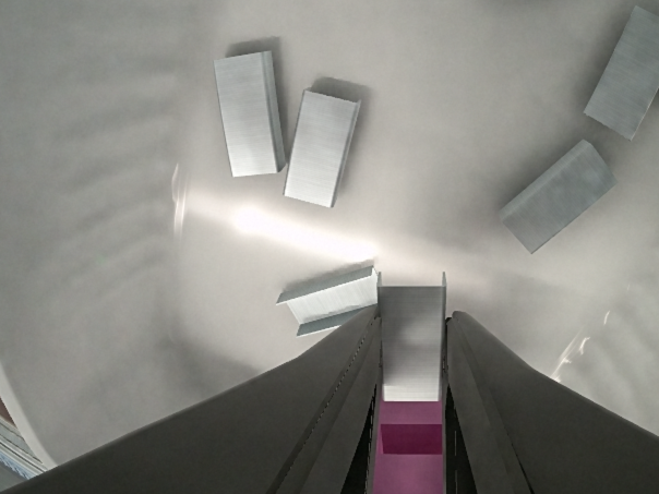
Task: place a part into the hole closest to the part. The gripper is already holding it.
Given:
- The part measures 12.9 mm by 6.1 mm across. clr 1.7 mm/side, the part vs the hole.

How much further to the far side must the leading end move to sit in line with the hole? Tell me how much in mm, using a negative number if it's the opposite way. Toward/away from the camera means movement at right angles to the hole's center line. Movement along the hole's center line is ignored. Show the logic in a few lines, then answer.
Leading end at (411, 392), hole at (412, 439)
Gap along the axis ≈ 15.4 mm
Pushed straight in, it lands at (412, 432)
Its miss has a component of 6.9 px to the far side
Scale that way ≈ 3.15 px/mm
Offset = 6.9 / 3.15 = 2.2 mm
So: -2.2
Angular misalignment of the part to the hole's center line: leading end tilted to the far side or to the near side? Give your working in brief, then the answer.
If it were straight, the part would be seen about 42° from end-on
It's seen about 47° from end-on
Its tail end leans 47 - 42 = 5° to the far side, so its leading end points to the near side
So: near side
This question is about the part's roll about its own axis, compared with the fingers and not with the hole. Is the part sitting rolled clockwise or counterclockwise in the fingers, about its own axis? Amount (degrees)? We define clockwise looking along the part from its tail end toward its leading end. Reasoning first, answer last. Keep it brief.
Across its leading end, its midline runs from (383, 391) to (440, 391)
Square in the fingers, that would run from (383, 391) to (440, 392)
So it's rolled about 1° counterclockwise
So: 1 deg counterclockwise
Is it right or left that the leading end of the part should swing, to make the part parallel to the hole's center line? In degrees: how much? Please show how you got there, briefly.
Leading end at (411, 392)
20 mm back along its center line: (411, 318)
If it were straight, that would be at (411, 323)
The difference has a component of 0.8 px right
At about 5.09 px/mm, that's 0.8 / 5.09 = 0.2 mm
Its tail end leans asin(0.2 / 20) = 1° that way, so its leading end points left
So: 1 deg right
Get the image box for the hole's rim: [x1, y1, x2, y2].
[377, 423, 446, 454]
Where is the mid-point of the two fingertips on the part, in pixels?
(411, 339)
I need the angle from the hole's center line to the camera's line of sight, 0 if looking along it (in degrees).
36
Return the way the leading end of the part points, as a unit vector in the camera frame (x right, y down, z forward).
[0.02, 0.93, 0.38]
